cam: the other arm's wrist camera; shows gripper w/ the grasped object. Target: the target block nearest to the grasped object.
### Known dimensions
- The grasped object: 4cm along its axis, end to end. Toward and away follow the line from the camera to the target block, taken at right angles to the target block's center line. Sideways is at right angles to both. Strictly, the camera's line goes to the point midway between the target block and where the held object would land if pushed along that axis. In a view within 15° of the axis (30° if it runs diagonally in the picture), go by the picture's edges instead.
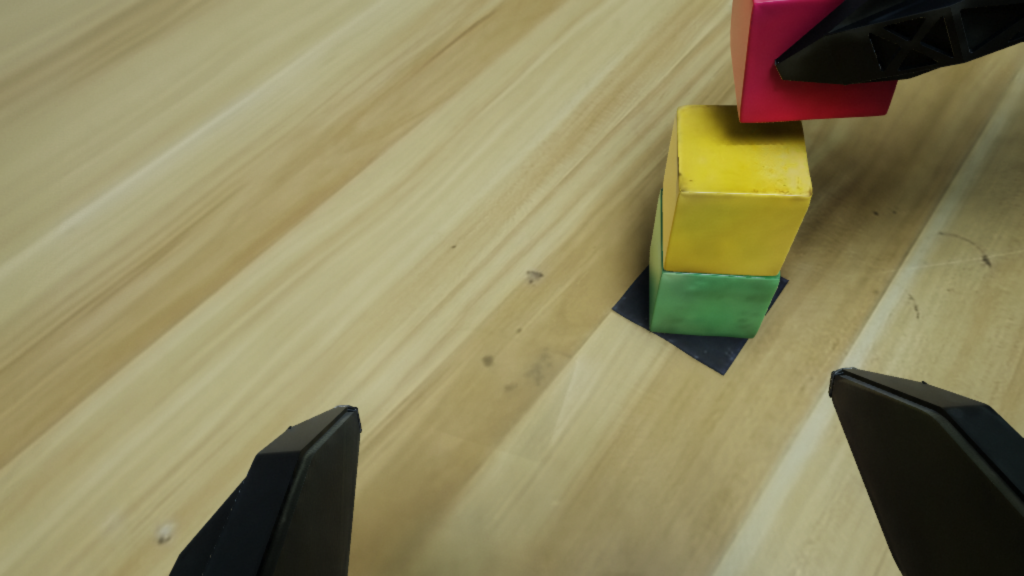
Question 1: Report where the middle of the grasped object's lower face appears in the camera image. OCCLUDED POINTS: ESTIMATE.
[802, 76]
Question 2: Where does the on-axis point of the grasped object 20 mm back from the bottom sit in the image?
[813, 17]
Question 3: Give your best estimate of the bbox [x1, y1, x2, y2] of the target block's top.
[674, 102, 817, 197]
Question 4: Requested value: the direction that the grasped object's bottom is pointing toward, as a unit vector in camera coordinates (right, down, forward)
[0.17, 0.58, 0.80]
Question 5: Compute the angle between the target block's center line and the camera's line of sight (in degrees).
48°
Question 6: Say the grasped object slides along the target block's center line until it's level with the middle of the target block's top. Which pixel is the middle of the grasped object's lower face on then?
[790, 110]
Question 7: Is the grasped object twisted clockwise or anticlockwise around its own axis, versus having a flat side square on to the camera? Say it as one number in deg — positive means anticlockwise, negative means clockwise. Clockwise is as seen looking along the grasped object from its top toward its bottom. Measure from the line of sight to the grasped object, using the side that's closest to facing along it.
+14
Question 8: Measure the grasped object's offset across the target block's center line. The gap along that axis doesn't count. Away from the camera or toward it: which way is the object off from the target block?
away
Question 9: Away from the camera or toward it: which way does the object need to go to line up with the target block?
toward
